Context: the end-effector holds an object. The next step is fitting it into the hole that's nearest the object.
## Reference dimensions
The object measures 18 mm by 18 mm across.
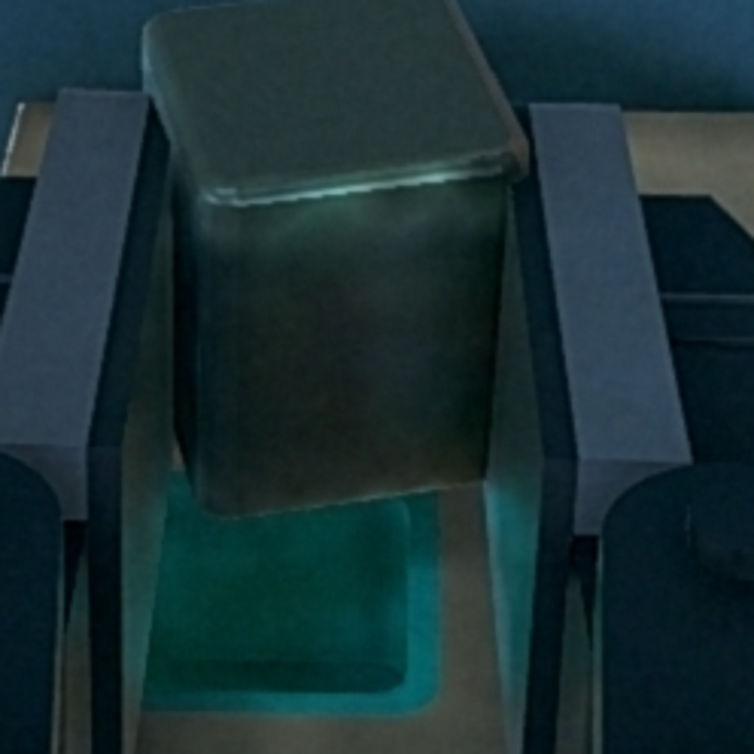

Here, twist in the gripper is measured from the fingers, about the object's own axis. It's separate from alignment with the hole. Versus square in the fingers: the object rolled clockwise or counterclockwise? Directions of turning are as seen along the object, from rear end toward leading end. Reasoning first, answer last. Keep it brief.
Across its leading end, its midline runs from [168, 426] to [470, 384]
Square in the fingers, that would run from [165, 400] to [476, 409]
So it's rolled about 15° counterclockwise
Final answer: Counterclockwise

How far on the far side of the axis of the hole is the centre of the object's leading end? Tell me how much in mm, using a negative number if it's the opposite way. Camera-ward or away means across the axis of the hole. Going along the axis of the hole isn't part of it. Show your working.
Leading end at [321, 404], hole at [249, 585]
Gap along the axis ≈ 13.0 mm
Pushed straight in, it lands at [320, 584]
Its miss has a component of 0.2 px away from the camera
Scale that way ≈ 10.51 px/mm
Offset = 0.2 / 10.51 = 0.0 mm
Final answer: 0.0

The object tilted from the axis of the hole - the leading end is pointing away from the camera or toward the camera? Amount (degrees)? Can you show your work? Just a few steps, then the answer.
If it were straight, the object would be seen about 55° from end-on
It's seen about 50° from end-on
Its rear end leans 55 - 50 = 5° toward the camera, so its leading end points away from the camera
Final answer: 5° away

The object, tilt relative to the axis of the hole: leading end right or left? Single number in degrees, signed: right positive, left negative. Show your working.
Leading end at [321, 404]
20 mm back along its center line: [329, 122]
If it were straight, that would be at [321, 102]
The difference has a component of 8.0 px right
At about 18.34 px/mm, that's 8.0 / 18.34 = 0.4 mm
Its rear end leans asin(0.4 / 20) = 1° that way, so its leading end points left
Final answer: -1

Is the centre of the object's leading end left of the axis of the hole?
No

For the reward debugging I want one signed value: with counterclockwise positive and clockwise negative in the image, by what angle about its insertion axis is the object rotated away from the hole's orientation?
15°

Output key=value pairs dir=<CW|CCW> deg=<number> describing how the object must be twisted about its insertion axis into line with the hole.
dir=CW deg=15
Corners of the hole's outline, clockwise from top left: [106, 486], [409, 492], [407, 694], [73, 687]
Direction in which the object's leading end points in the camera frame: [-0.03, 0.84, 0.54]
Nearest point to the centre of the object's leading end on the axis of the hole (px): [247, 405]
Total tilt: 6°
